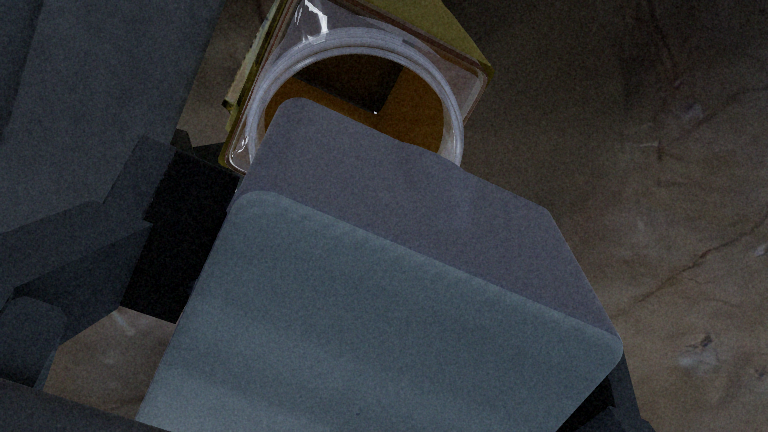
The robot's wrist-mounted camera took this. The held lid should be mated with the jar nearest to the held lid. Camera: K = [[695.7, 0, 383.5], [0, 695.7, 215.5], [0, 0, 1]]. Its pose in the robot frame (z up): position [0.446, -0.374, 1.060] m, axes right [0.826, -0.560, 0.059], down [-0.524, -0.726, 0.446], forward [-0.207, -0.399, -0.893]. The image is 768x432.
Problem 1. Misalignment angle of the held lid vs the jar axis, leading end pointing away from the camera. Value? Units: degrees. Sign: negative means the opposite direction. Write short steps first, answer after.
If it were straight, the held lid would be seen about 31° from end-on
It's seen about 36° from end-on
Its back end leans 36 - 31 = 5° farther from the camera, so its leading end points closer to the camera
Answer: -5
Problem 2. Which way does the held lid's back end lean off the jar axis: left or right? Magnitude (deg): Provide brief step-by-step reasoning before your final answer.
Leading end at (363, 267)
30 mm back along its center line: (358, 389)
If it were straight, that would be at (369, 375)
The difference has a component of 12.0 px left
At about 6.97 px/mm, that's 12.0 / 6.97 = 1.7 mm
Its back end leans asin(1.7 / 30) = 3° that way, so its leading end points right
Answer: 3 degrees left
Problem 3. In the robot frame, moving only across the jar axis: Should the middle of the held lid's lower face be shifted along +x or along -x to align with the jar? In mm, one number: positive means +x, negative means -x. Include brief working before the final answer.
Move right ≈ 0.1 mm, along [0.85, -0.53, 0.00]
Move farther from the camera ≈ -7.4 mm, along [-0.53, -0.85, 0.00]
x: 0.1 × 0.85 + -7.4 × -0.53 = 4.0 mm
Answer: 4.0
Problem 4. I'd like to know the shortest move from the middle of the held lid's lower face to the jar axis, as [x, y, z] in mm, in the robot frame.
[4.0, 6.2, 0.0]
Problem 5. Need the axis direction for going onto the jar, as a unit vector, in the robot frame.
[0.00, 0.00, -1.00]
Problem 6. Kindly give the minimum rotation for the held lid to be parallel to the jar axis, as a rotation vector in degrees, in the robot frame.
[-2, 5, 0]
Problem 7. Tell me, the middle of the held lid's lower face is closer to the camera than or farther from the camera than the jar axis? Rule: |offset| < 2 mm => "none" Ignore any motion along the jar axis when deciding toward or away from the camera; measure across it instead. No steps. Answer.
Farther
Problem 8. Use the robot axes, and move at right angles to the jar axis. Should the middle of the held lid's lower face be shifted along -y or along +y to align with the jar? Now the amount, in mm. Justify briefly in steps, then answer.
Move right ≈ 0.1 mm, along [0.85, -0.53, 0.00]
Move farther from the camera ≈ -7.4 mm, along [-0.53, -0.85, 0.00]
y: 0.1 × -0.53 + -7.4 × -0.85 = 6.2 mm
Answer: 6.2 mm +y
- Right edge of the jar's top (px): (463, 148)
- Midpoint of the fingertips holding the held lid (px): (381, 264)
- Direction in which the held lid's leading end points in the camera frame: [0.00, -0.52, 0.85]
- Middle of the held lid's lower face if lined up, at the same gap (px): (361, 231)
